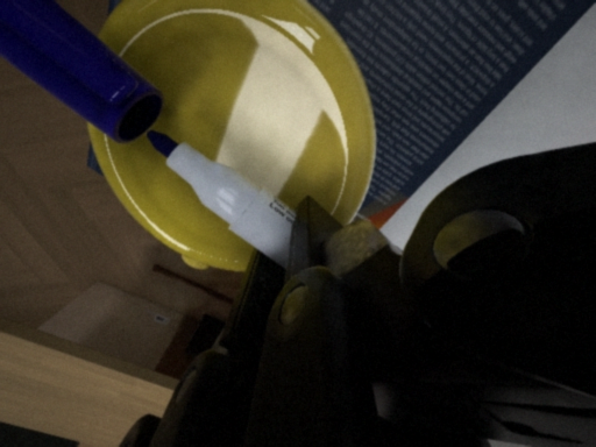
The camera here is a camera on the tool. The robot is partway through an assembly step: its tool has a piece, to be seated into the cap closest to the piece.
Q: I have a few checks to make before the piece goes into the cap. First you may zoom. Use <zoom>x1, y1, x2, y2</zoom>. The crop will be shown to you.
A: <zoom>50, 40, 260, 250</zoom>
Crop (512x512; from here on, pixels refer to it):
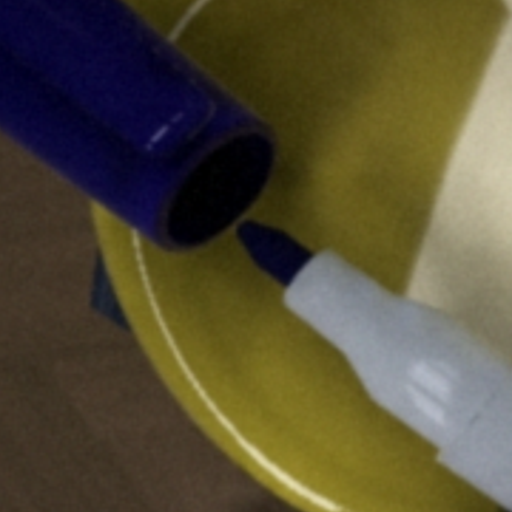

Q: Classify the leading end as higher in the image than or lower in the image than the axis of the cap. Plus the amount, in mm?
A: lower, 1.6 mm

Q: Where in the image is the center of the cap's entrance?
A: (223, 191)

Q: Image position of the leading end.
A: (238, 224)

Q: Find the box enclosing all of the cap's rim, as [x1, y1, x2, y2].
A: [166, 134, 272, 245]

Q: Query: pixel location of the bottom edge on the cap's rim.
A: (176, 243)

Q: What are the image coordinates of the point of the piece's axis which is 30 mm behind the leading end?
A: (488, 414)

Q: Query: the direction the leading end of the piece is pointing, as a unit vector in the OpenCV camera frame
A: [-0.74, -0.60, -0.30]

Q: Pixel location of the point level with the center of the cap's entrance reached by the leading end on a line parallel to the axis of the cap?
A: (211, 203)

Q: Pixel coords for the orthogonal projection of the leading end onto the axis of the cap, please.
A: (249, 212)

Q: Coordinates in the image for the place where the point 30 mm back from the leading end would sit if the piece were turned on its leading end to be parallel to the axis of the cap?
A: (486, 415)
